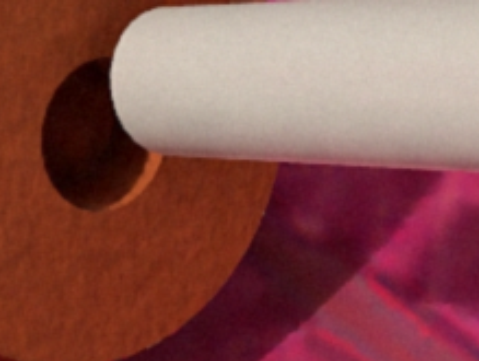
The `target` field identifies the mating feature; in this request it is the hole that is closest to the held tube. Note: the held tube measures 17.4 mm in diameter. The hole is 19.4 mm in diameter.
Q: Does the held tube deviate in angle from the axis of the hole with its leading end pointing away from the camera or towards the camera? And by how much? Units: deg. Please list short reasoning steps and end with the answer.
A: If it were straight, the held tube would be seen about 39° from end-on
It's seen about 38° from end-on
Its back end leans 39 - 38 = 1° towards the camera, so its leading end points away from the camera
Final answer: Away, 1°
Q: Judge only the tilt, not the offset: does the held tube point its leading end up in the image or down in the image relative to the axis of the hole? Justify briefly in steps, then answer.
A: Leading end at (168, 82)
30 mm back along its center line: (338, 82)
If it were straight, that would be at (335, 126)
The difference has a component of 42.4 px up in the image
At about 9.37 px/mm, that's 42.4 / 9.37 = 4.5 mm
Its back end leans asin(4.5 / 30) = 9° that way, so its leading end points down in the image
Final answer: Down
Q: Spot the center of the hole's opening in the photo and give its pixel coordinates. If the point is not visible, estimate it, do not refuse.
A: (105, 135)
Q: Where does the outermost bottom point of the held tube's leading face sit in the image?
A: (157, 154)
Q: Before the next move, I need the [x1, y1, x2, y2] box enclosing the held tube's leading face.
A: [110, 7, 223, 155]
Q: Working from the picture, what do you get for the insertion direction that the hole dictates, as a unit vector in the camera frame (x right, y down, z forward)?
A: [-0.67, -0.34, 0.66]
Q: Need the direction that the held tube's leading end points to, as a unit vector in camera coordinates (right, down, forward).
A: [-0.68, -0.19, 0.71]
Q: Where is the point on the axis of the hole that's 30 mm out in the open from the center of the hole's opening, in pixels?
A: (259, 183)
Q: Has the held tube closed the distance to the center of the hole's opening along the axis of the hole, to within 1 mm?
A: No
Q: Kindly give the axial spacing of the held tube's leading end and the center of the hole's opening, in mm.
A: 9.3 mm
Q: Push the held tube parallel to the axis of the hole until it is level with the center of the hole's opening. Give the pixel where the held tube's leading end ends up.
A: (123, 70)
